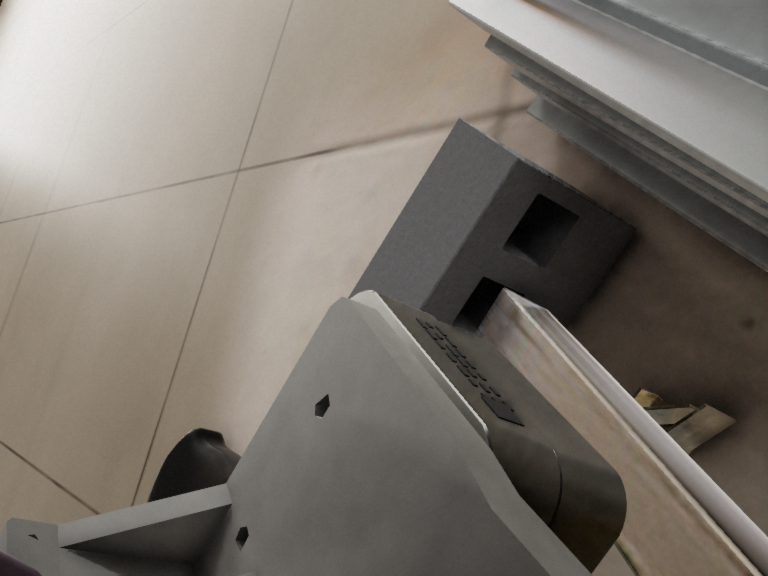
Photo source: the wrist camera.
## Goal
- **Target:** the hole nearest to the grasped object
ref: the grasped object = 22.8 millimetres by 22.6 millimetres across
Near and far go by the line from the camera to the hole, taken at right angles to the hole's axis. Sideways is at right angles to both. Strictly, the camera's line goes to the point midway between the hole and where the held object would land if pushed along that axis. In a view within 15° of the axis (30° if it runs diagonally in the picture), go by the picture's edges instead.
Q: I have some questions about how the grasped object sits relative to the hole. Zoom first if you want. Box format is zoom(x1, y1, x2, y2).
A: zoom(370, 160, 670, 460)
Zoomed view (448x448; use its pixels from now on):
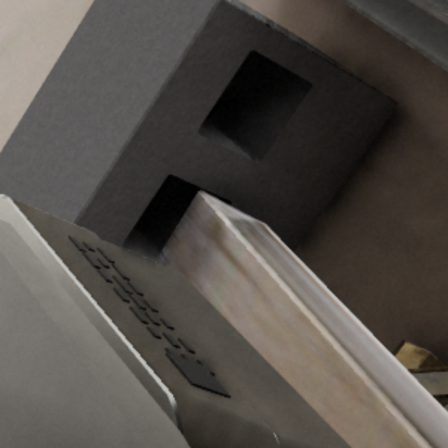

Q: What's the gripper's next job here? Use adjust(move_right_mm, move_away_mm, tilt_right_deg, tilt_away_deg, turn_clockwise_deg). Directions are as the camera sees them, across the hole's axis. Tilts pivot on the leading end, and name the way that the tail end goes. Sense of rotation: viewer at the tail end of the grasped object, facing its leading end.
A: adjust(-3.8, -6.4, 3, 19, 1)

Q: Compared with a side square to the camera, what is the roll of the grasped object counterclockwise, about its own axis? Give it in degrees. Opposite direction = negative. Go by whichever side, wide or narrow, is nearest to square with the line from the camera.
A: 21

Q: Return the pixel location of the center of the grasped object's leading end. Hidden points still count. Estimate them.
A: x=211, y=243

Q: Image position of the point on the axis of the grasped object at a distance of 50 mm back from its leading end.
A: x=275, y=321

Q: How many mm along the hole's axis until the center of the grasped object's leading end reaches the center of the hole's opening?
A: 8 mm

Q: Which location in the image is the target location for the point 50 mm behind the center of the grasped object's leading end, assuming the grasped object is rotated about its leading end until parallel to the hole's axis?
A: x=322, y=353

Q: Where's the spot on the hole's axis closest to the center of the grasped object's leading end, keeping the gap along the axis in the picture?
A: x=189, y=241

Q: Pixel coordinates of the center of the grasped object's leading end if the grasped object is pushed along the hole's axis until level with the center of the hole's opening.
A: x=197, y=229
